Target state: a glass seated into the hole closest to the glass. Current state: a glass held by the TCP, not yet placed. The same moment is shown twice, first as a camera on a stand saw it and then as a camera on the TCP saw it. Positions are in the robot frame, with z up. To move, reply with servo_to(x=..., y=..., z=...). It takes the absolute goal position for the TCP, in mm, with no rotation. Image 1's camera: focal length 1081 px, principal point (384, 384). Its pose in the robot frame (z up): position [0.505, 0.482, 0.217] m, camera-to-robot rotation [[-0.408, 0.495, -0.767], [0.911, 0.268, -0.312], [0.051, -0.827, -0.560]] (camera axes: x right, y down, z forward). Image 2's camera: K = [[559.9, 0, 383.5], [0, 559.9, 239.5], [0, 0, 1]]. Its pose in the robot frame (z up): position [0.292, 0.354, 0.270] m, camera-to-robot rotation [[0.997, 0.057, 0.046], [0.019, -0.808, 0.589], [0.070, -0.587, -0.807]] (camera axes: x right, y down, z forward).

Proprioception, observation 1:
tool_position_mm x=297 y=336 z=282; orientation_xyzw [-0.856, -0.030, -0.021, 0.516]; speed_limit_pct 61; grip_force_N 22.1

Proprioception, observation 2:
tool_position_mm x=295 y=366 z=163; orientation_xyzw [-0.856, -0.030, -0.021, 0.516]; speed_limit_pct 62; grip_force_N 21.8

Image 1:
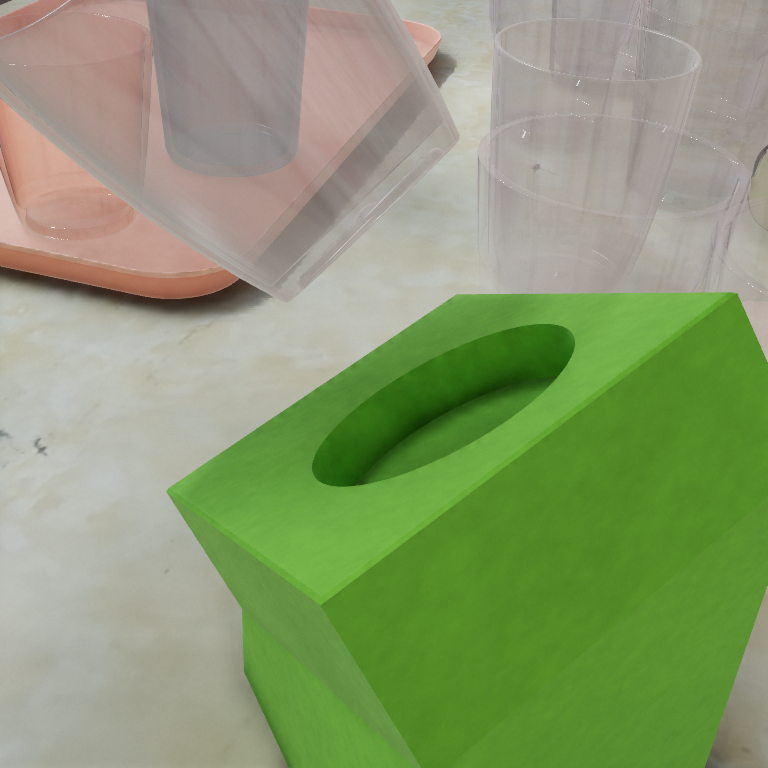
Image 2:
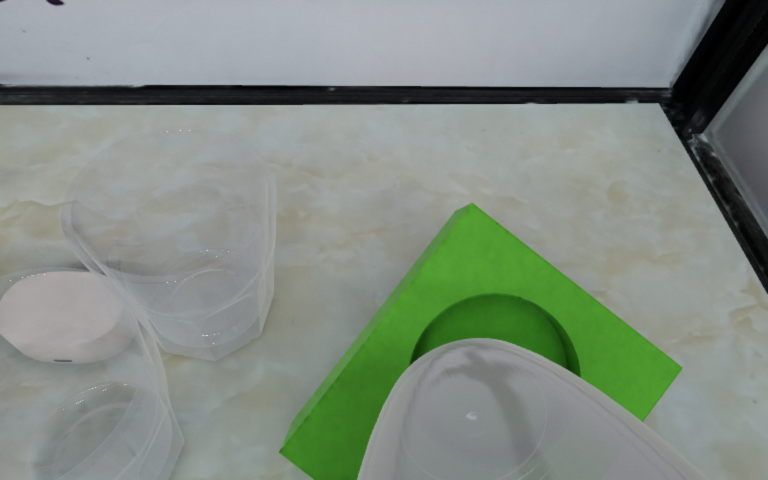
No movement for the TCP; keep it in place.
servo_to(x=295, y=366, z=163)
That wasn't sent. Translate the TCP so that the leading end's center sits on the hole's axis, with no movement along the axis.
servo_to(x=309, y=368, z=165)
